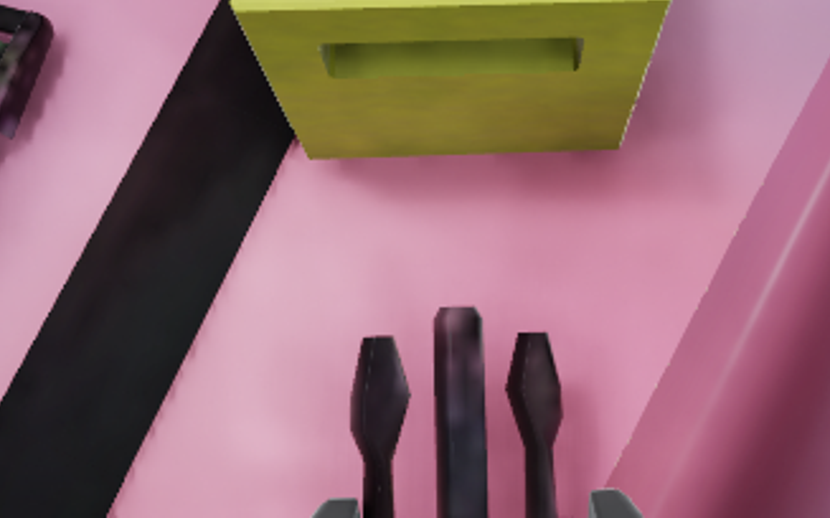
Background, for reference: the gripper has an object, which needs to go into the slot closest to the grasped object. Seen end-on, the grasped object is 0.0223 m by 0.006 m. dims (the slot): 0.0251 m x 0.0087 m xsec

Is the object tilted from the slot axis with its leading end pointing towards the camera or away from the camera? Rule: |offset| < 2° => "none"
Towards

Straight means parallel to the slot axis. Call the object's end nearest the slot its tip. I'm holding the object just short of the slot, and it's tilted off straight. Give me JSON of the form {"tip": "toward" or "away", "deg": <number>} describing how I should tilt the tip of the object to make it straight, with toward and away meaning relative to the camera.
{"tip": "away", "deg": 7}

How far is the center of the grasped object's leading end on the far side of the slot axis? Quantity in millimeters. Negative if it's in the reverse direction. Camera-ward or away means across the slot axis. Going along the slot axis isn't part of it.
7.7

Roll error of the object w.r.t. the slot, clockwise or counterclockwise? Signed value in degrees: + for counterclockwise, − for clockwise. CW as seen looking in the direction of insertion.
-27

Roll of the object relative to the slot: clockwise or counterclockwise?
Clockwise
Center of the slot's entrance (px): [453, 58]
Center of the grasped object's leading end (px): [457, 306]
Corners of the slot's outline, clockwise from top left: [317, 44], [585, 36], [578, 71], [329, 78]
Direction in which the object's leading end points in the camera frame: [-0.04, -0.98, 0.22]
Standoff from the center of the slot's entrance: 22.8 mm
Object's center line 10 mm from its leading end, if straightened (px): [460, 413]
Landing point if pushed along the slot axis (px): [452, 87]
